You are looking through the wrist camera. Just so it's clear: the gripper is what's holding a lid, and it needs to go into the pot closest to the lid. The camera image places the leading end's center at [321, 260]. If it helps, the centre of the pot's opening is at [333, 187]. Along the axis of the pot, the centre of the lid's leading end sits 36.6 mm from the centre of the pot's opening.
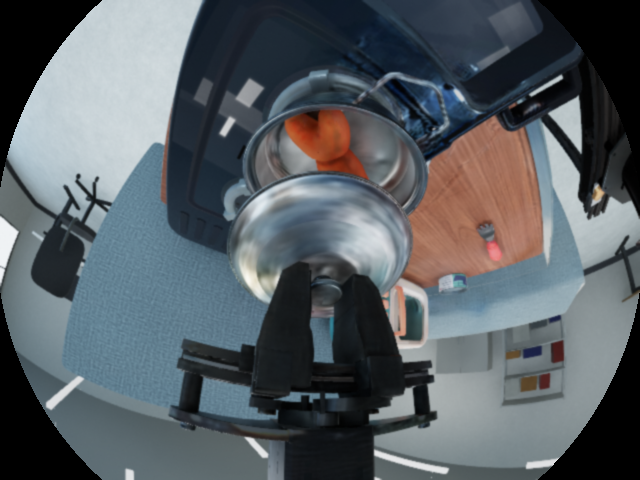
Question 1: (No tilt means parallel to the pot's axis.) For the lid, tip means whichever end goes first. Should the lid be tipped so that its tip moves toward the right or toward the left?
Its tip should move toward the right.
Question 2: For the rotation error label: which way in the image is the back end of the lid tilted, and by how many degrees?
Right, 8.0°
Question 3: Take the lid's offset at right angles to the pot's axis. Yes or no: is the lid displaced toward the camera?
No
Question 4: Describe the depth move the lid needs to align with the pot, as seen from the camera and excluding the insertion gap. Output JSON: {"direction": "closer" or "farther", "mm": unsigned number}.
{"direction": "closer", "mm": 13.7}
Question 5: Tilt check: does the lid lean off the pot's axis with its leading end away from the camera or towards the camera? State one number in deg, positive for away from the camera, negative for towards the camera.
25.3
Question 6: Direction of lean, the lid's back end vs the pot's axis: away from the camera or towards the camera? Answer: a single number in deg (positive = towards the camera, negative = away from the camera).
25.3
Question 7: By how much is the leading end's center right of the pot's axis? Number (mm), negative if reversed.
-1.4
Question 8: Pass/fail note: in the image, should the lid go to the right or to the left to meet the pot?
To the right
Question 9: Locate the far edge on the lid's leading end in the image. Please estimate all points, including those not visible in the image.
[320, 313]
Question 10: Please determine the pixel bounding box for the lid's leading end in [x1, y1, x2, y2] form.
[228, 169, 411, 313]
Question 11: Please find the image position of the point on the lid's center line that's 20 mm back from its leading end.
[323, 290]
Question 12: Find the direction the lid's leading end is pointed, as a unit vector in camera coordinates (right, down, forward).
[-0.05, -0.60, 0.80]
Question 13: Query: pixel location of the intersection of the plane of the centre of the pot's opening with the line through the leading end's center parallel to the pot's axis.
[328, 203]
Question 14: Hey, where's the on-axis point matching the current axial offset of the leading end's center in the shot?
[326, 248]
